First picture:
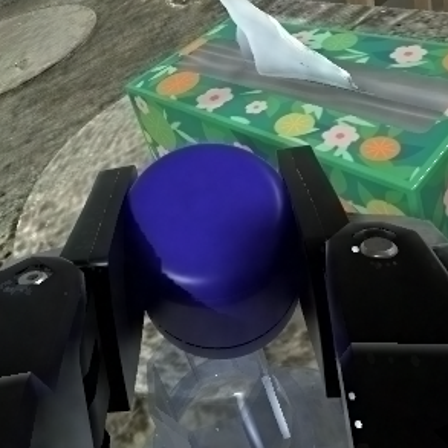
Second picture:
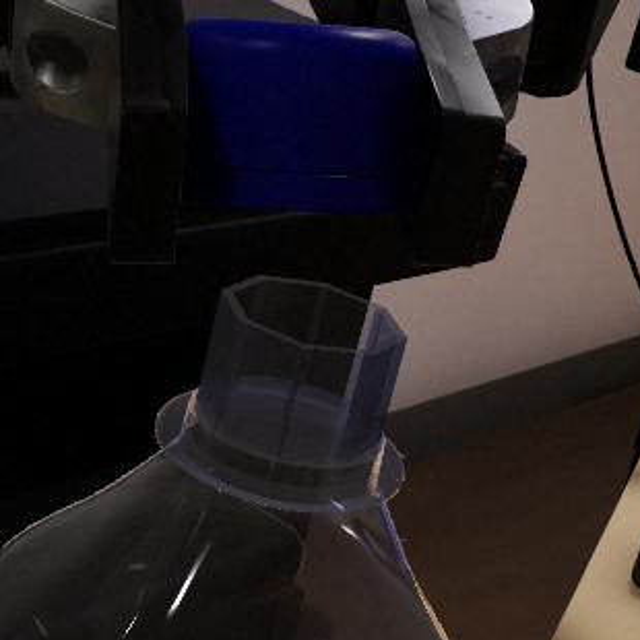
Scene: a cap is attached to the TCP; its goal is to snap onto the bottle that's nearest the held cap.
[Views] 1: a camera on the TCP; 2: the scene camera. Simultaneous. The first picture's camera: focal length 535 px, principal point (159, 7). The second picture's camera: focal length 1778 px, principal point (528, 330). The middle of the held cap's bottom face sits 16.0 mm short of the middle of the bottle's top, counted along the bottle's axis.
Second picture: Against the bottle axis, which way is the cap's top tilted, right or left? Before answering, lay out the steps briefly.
Leading end at (290, 200)
20 mm back along its center line: (298, 29)
If it were straight, that would be at (329, 38)
The difference has a component of 33.2 px left
At about 8.74 px/mm, that's 33.2 / 8.74 = 3.8 mm
Its top leans asin(3.8 / 20) = 11° that way, so its leading end points right
Final answer: left
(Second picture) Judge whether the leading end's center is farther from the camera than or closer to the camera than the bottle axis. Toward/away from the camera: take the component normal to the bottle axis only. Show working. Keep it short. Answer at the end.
The second picture: leading end at (290, 200), bottle at (314, 313)
The first picture: leading end at (218, 271), bottle at (204, 369)
Let g be the gap along the axis, d the offset away from the second picture's camera, and s the offset to the right in the second picture
s ≈ -6.2 mm
In the second picture it looks 12.3 mm out along the axis: 0.93 g + 0.36 d + 0.01 s = 12.3
In the first picture it looks 12.1 mm out along the axis: 0.62 g - 0.66 d + 0.42 s = 12.1
Solving: g = 16.1 mm, d = -7.2 mm
Final answer: closer
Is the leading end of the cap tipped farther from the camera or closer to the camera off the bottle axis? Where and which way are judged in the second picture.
closer
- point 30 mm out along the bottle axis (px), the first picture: (152, 246)
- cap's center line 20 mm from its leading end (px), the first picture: (204, 205)
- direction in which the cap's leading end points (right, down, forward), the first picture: [0.18, 0.81, 0.56]
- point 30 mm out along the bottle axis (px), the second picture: (372, 87)
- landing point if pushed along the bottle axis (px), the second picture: (260, 321)
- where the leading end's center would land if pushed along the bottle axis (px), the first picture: (241, 333)
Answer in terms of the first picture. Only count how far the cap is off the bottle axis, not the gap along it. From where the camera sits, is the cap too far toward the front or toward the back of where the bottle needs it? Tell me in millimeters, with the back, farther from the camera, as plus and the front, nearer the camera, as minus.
+3.3 mm
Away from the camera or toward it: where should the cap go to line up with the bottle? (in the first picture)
Toward it
